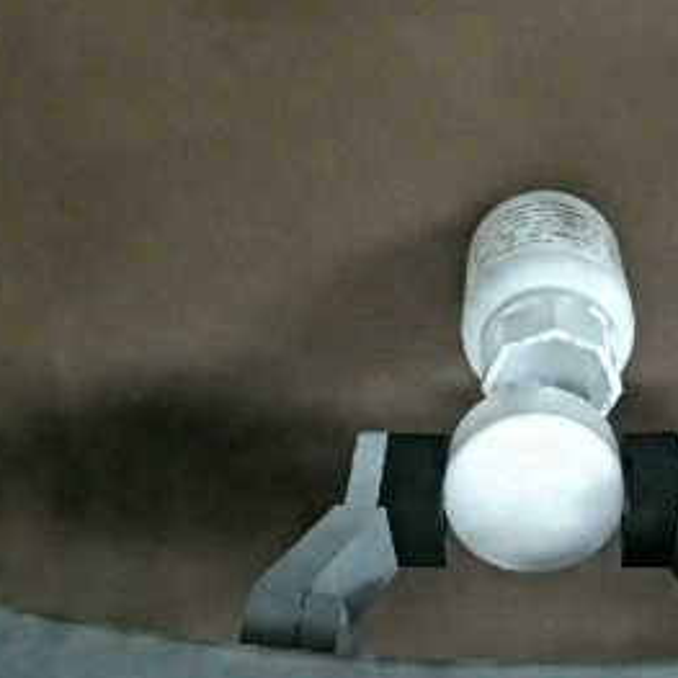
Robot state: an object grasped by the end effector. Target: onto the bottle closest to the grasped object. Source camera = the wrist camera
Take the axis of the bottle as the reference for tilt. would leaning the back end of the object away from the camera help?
yes
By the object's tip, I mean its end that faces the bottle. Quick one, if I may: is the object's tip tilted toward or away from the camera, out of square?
Away
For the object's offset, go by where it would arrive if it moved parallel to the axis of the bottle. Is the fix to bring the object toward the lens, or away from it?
Toward the lens, 11.4 mm.
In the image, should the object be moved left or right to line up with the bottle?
Right
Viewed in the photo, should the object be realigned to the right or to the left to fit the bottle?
Right
